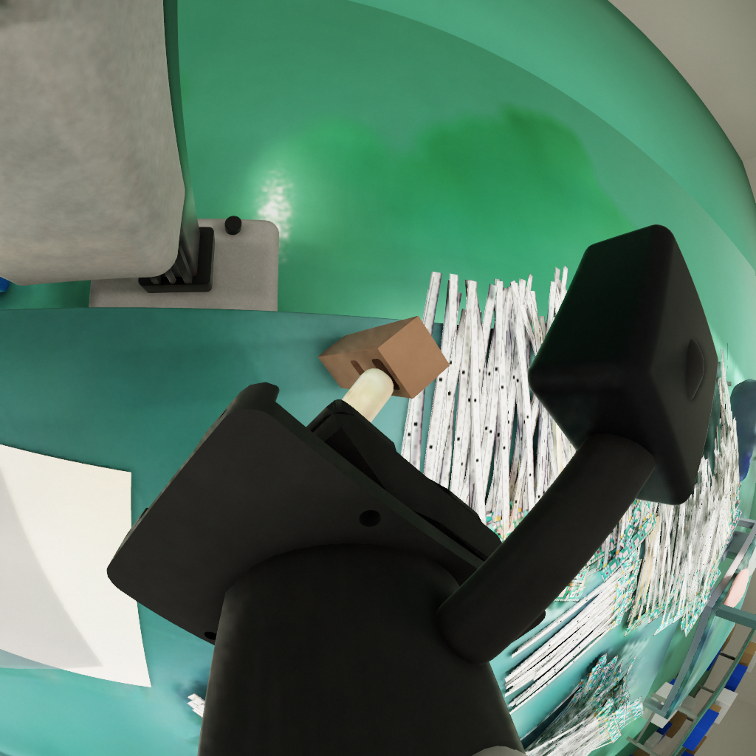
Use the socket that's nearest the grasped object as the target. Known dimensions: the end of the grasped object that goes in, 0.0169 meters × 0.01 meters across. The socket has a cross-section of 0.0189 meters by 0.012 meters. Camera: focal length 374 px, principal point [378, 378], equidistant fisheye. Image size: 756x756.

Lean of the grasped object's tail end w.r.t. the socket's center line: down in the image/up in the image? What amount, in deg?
down, 11 degrees
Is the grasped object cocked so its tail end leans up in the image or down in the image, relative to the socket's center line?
down
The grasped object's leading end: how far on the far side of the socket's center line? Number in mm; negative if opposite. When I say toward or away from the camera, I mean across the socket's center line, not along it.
-5
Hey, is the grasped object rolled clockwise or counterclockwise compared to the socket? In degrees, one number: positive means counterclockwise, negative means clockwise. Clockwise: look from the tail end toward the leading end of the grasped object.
13
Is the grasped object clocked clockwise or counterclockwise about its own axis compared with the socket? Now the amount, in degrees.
counterclockwise, 13 degrees
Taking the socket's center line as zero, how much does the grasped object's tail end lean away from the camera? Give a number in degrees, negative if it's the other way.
3
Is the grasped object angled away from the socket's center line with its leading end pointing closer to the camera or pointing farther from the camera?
closer
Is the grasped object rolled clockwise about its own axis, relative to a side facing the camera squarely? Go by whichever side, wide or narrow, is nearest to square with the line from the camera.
yes
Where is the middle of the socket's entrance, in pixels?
[385, 374]
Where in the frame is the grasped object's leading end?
[384, 374]
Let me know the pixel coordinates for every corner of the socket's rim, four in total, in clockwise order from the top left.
[370, 359], [379, 358], [401, 390], [391, 389]
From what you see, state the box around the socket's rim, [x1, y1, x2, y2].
[370, 358, 401, 390]
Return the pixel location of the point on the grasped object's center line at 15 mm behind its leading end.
[365, 398]
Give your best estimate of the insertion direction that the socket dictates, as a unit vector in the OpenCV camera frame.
[0.73, -0.61, 0.30]
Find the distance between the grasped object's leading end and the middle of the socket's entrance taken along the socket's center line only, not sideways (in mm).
2 mm
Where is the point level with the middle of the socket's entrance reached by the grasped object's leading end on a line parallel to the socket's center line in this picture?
[387, 371]
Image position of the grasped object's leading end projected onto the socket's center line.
[382, 377]
